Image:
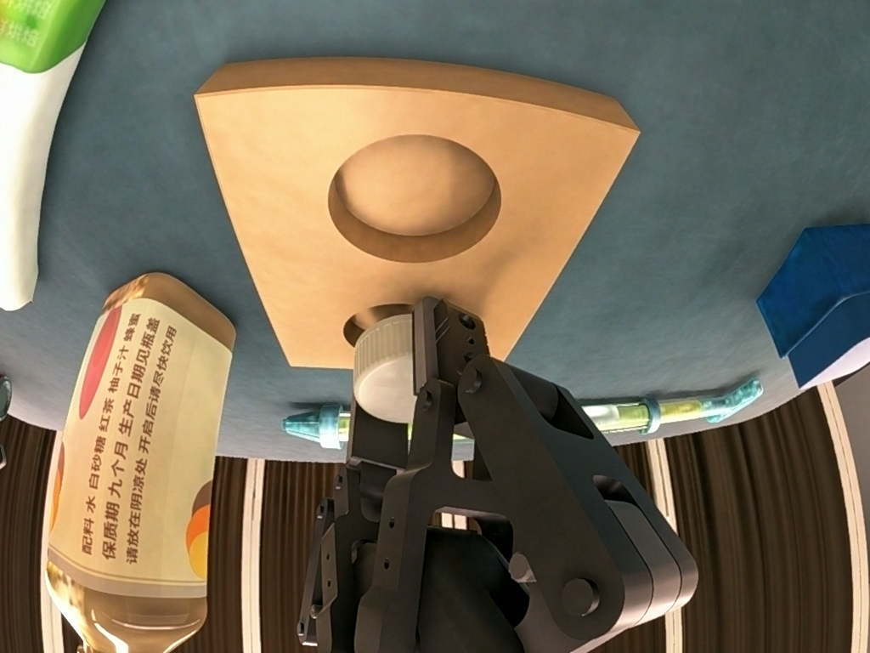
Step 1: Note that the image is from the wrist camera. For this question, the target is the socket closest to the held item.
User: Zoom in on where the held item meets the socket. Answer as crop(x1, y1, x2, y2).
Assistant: crop(280, 260, 510, 490)
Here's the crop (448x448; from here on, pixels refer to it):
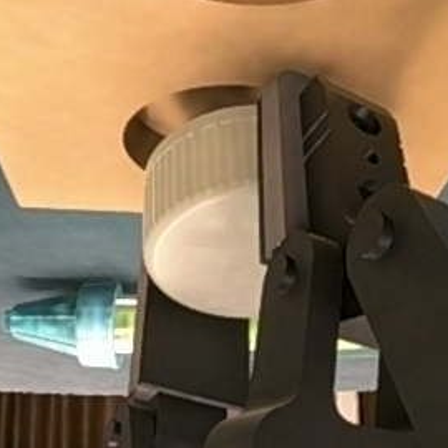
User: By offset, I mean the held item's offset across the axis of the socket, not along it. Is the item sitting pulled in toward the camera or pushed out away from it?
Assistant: Pulled in toward the camera, 1.3 mm.
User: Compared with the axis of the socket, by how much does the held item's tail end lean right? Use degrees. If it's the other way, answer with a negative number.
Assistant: 3
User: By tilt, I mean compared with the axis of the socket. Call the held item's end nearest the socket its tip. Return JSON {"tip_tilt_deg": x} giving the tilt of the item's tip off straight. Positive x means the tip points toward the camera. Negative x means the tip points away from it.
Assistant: {"tip_tilt_deg": -15}
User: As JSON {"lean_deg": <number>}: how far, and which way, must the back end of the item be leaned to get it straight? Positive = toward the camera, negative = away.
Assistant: {"lean_deg": -15}
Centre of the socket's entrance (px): (232, 146)
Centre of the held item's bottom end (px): (251, 183)
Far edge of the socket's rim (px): (233, 193)
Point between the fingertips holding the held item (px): (252, 201)
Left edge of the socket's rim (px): (123, 145)
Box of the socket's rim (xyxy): [123, 84, 342, 193]
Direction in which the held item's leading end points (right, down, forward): [-0.11, -0.70, 0.70]
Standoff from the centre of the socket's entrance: 8.8 mm
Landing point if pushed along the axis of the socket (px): (251, 143)
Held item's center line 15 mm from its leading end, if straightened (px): (252, 256)
